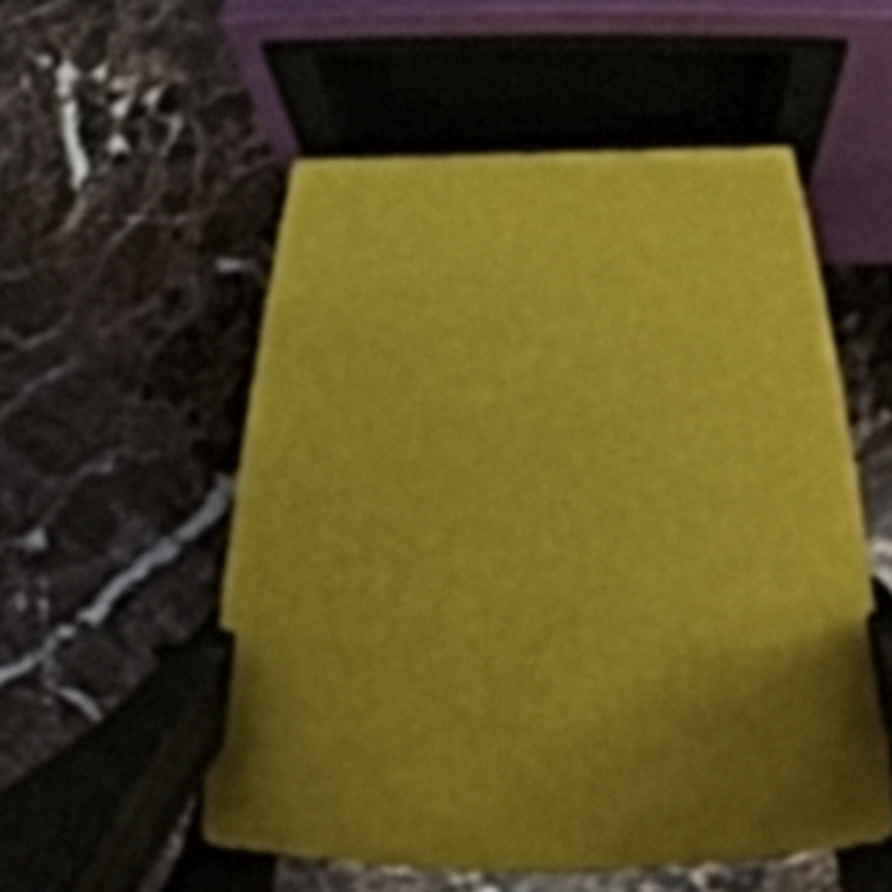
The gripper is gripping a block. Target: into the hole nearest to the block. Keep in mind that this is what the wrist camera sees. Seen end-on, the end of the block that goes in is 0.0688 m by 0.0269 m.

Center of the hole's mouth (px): [553, 116]
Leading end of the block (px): [544, 206]
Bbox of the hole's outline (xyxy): [312, 52, 793, 174]
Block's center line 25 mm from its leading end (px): [545, 362]
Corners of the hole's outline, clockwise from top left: [312, 54], [793, 52], [766, 174], [351, 172]
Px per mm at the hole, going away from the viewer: 4.4
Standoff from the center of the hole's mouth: 15 mm
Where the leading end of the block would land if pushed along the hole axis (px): [548, 131]
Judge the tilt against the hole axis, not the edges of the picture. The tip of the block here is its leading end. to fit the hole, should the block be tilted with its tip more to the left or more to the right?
right
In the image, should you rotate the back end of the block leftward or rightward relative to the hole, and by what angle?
Leftward, 3°
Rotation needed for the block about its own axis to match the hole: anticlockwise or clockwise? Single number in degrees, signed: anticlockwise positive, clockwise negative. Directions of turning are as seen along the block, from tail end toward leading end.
+1
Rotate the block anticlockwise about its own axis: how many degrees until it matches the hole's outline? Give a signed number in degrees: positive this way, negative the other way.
+1
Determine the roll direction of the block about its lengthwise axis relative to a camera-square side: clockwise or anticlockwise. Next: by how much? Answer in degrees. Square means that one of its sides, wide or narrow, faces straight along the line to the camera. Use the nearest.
1° anticlockwise
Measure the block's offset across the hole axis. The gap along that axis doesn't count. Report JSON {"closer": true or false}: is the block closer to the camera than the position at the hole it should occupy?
{"closer": false}
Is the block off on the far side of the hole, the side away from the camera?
Yes
